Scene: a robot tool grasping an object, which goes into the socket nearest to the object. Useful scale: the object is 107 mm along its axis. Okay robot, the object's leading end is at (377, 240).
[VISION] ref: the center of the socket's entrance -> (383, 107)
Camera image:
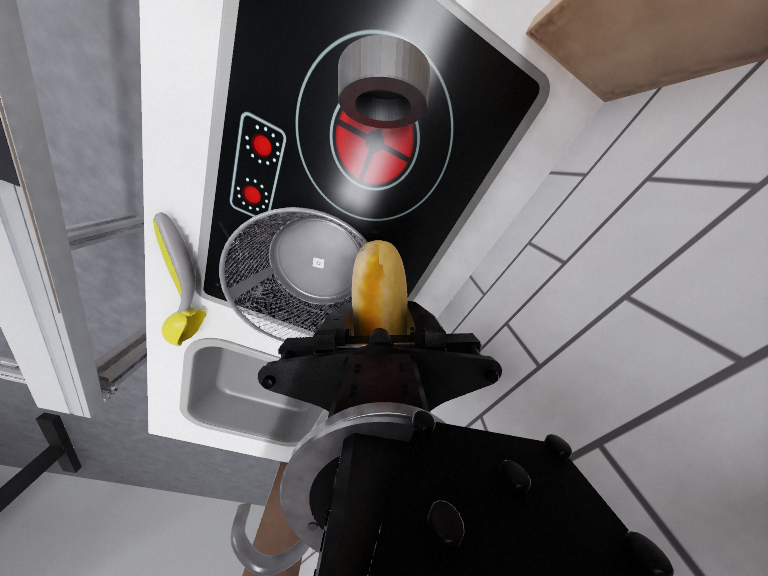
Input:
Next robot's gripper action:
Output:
Swing the object's back end 4.5° to the left, pivoting on its leading end. Shift the object 7.9 mm toward the viewer. Then push it straight in.
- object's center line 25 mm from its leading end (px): (379, 279)
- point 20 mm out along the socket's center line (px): (381, 149)
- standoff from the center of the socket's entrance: 68.4 mm
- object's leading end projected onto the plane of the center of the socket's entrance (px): (383, 115)
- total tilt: 4.5°
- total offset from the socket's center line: 7.9 mm
